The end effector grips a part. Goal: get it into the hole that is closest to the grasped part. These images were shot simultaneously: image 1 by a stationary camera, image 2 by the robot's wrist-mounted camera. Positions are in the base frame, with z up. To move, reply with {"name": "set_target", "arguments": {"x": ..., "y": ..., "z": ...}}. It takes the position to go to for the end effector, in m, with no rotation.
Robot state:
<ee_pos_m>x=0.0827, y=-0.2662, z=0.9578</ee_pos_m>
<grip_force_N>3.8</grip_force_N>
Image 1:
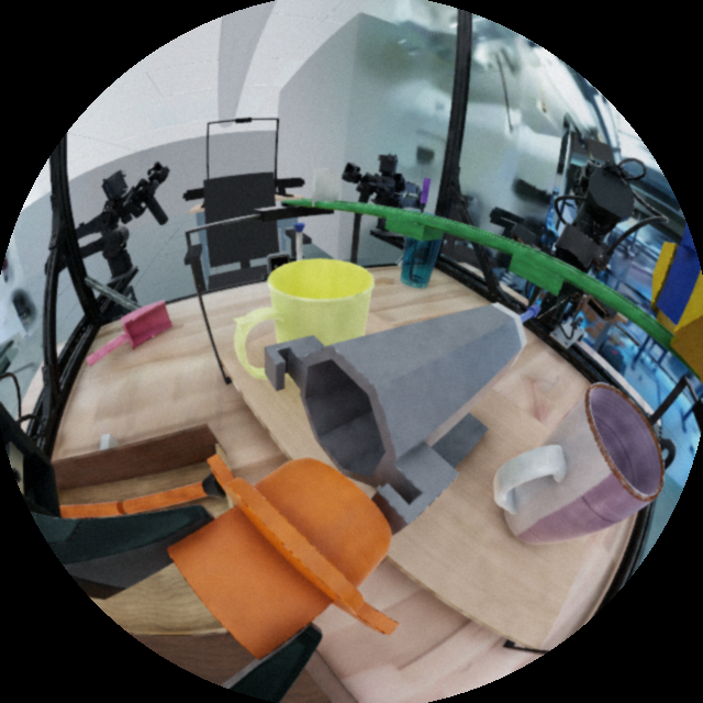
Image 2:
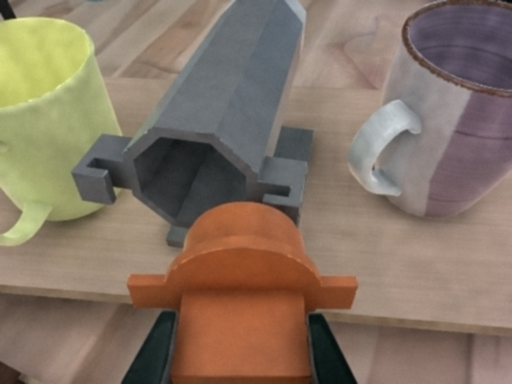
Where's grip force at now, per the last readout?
3.8 N
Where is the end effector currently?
x=0.0827, y=-0.2662, z=0.9578
